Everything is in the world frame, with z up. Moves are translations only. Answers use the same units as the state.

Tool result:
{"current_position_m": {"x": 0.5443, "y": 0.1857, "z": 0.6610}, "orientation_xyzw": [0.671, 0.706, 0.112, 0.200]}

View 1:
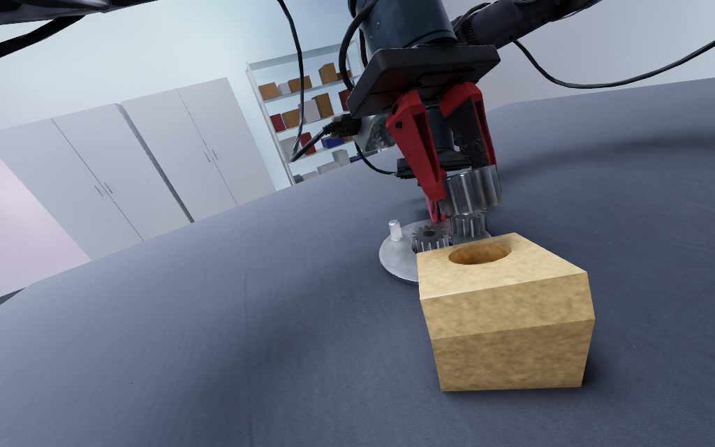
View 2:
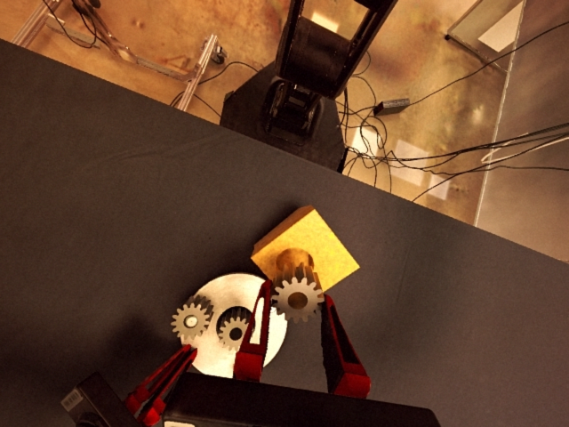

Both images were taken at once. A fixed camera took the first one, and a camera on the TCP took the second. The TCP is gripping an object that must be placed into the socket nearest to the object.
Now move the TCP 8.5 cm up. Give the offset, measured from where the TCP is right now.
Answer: {"x": 0.0000, "y": 0.0000, "z": 0.0850}
